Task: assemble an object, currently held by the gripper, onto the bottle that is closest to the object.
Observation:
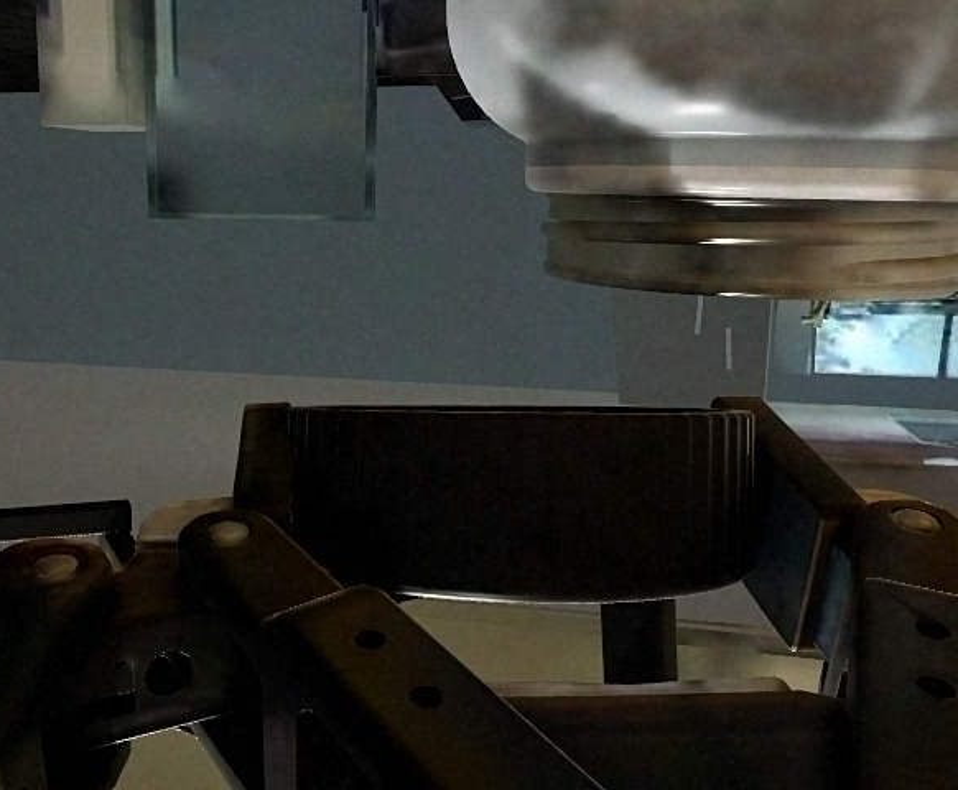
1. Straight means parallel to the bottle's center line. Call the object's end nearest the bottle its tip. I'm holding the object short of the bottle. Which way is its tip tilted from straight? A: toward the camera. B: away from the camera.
B
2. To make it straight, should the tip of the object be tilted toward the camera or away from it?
The tip should be tilted 10° toward the camera.
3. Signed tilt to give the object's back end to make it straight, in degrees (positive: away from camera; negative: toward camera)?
+10°
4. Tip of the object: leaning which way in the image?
Left
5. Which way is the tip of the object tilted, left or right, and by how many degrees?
Left, 4 degrees
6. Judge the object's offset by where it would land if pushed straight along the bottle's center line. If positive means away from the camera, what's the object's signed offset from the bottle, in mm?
-15.1 mm
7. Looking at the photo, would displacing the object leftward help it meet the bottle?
No
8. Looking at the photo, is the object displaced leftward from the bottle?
Yes
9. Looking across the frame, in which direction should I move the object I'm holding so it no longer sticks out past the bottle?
To the right.
